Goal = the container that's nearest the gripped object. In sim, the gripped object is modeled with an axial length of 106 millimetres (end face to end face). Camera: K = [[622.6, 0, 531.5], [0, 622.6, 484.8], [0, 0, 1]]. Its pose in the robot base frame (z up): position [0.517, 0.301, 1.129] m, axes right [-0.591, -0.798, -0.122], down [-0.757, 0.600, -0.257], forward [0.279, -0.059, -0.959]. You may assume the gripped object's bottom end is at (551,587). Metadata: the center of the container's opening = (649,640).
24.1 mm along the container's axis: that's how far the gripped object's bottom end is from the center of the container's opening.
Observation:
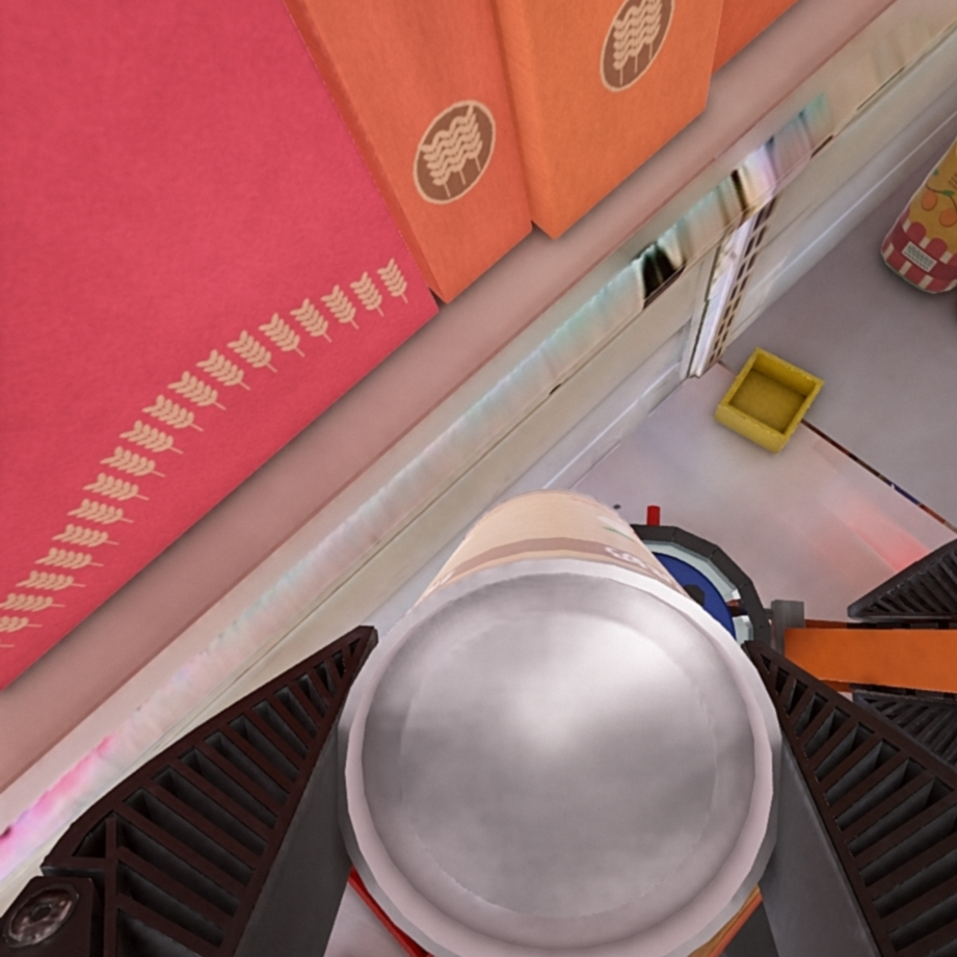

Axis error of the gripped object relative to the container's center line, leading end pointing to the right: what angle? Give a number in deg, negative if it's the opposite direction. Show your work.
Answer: Leading end at (551,587)
50 mm back along its center line: (552,642)
If it were straight, that would be at (530,565)
The difference has a component of 20.3 px to the right
At about 4.39 px/mm, that's 20.3 / 4.39 = 4.6 mm
Its tail end leans asin(4.6 / 50) = 5° that way, so its leading end points to the left
Final answer: -5
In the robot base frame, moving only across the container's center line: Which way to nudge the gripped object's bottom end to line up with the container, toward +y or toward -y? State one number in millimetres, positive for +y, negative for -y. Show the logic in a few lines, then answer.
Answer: Move to the right ≈ 30.2 mm, along [-0.60, -0.80, 0.00]
Move toward the bottom of the picture ≈ 15.2 mm, along [-0.80, 0.60, 0.00]
y: 30.2 × -0.8 + 15.2 × 0.6 = -15.0 mm
Final answer: -15.0
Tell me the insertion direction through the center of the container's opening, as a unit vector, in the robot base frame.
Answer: [0.00, 0.00, -1.00]
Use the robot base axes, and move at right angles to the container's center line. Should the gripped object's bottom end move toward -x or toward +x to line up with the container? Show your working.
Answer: Move to the right ≈ 30.2 mm, along [-0.60, -0.80, 0.00]
Move toward the bottom of the picture ≈ 15.2 mm, along [-0.80, 0.60, 0.00]
x: 30.2 × -0.6 + 15.2 × -0.8 = -30.3 mm
Final answer: -x
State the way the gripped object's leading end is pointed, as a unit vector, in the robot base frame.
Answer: [0.33, -0.13, -0.94]
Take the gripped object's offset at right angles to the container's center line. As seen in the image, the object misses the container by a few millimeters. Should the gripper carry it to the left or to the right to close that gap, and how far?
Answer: To the right, 30.2 mm
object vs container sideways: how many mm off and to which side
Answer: 30.2 mm, left
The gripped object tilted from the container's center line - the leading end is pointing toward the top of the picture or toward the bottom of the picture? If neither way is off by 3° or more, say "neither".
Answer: up
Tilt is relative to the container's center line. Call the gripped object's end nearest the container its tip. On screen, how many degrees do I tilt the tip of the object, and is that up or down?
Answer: 20°, down
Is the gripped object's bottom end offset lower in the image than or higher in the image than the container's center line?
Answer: higher
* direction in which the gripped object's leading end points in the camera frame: [0.02, -0.09, 1.00]
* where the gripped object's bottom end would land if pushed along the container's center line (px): (557,594)
